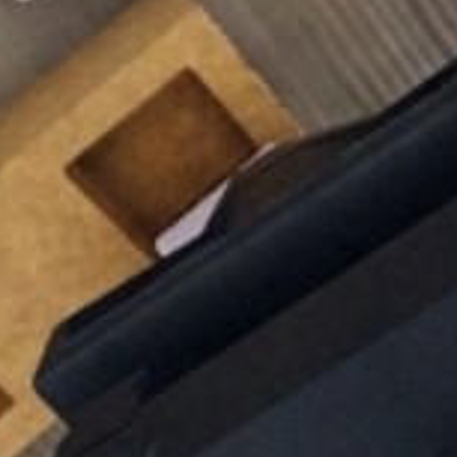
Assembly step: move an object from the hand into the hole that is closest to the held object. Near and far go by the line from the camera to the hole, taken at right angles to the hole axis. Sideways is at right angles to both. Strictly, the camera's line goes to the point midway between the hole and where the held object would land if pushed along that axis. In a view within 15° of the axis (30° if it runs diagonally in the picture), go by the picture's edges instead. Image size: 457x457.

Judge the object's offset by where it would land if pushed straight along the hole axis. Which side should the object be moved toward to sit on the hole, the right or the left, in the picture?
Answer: left
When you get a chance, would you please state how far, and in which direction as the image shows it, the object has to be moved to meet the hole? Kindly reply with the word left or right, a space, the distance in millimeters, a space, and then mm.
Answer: left 5.8 mm
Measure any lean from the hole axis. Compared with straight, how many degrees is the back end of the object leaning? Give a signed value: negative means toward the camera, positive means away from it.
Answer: -8°
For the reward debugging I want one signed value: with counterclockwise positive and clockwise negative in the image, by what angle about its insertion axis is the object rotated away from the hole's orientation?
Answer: -6°
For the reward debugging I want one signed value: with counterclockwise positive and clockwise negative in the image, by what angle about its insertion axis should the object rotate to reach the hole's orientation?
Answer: 6°
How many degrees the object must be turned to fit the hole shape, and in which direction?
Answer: 6° counterclockwise
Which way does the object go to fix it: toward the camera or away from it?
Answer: Toward the camera, 19.0 mm.
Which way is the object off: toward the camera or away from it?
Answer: Away from the camera, 19.0 mm.
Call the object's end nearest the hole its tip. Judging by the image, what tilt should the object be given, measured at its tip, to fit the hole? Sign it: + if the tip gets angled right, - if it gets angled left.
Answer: 13°
